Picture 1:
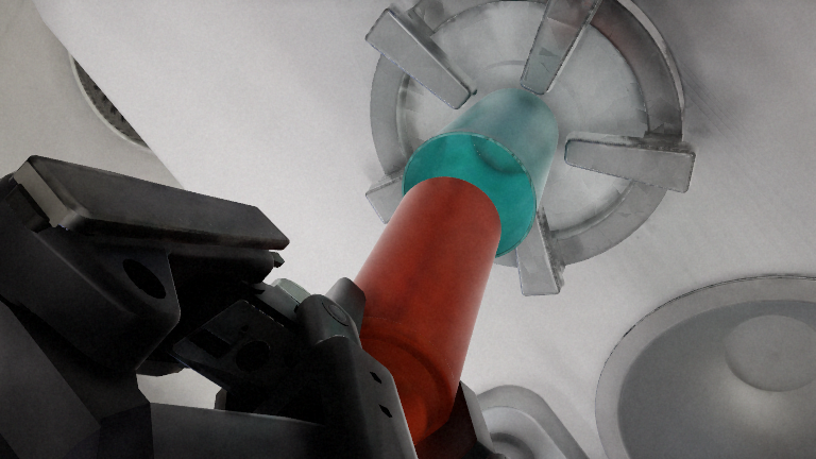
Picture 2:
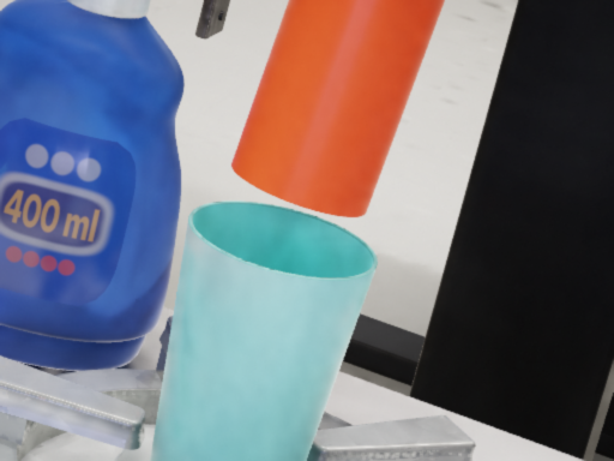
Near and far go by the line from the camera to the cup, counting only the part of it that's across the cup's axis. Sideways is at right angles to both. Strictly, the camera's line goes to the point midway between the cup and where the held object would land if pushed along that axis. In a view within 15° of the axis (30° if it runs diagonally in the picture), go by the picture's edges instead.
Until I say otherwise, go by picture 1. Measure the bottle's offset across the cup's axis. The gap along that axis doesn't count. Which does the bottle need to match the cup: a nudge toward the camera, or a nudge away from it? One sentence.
It needs a nudge toward the camera.

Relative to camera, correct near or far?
Near

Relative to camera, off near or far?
Far

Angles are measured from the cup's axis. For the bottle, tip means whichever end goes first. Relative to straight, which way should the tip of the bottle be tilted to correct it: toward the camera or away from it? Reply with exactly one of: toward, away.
toward

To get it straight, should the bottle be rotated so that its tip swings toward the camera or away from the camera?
Toward the camera

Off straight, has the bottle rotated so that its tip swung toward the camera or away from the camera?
Away from the camera

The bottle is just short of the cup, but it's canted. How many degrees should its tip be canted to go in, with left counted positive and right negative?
-6°
